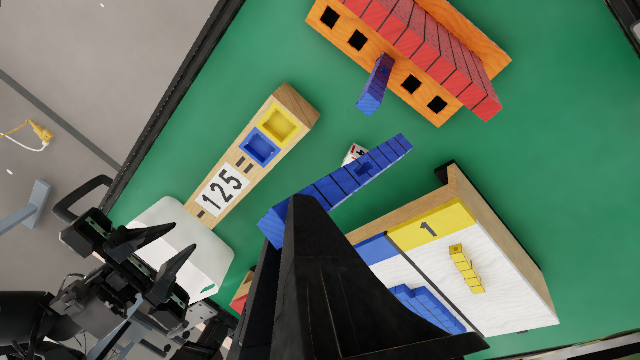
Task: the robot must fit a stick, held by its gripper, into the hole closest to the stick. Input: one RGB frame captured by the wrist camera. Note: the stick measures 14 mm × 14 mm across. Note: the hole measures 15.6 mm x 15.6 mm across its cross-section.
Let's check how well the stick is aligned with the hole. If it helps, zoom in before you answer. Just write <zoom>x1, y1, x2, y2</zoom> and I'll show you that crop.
<zoom>300, 30, 500, 230</zoom>
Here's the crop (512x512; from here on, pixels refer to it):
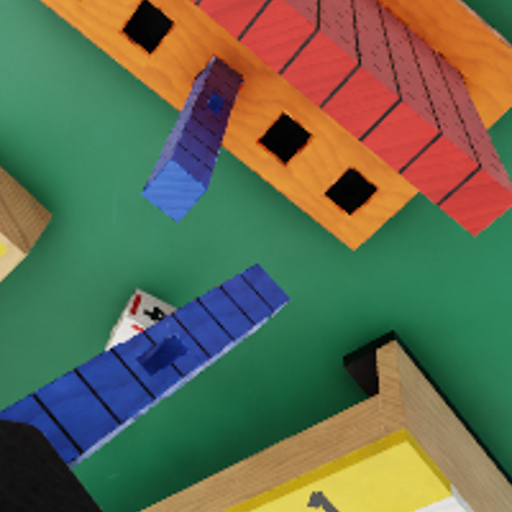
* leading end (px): (257, 296)
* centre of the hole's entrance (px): (284, 139)
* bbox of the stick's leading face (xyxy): [224, 262, 291, 329]
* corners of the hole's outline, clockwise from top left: (283, 110), (314, 135), (286, 166), (256, 142)
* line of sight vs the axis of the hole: 18 degrees
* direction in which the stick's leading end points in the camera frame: [0.55, -0.32, 0.77]

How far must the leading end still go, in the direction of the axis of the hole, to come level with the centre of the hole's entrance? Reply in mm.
Hard to tell from this far: about 104 to 141 mm. A closer look would settle it.
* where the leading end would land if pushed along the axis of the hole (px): (279, 143)
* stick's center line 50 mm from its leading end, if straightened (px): (242, 396)

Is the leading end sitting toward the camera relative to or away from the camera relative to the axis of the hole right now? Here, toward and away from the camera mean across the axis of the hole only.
away

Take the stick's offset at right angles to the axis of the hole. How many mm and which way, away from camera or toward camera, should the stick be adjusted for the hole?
2.1 mm toward the camera.

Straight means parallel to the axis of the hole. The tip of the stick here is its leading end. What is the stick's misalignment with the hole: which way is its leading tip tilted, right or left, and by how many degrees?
Right, 18 degrees

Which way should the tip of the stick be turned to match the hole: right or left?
Left

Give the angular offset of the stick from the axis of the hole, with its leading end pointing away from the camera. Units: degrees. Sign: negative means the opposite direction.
+12

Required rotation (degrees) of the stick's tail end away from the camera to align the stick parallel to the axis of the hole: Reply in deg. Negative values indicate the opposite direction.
+12
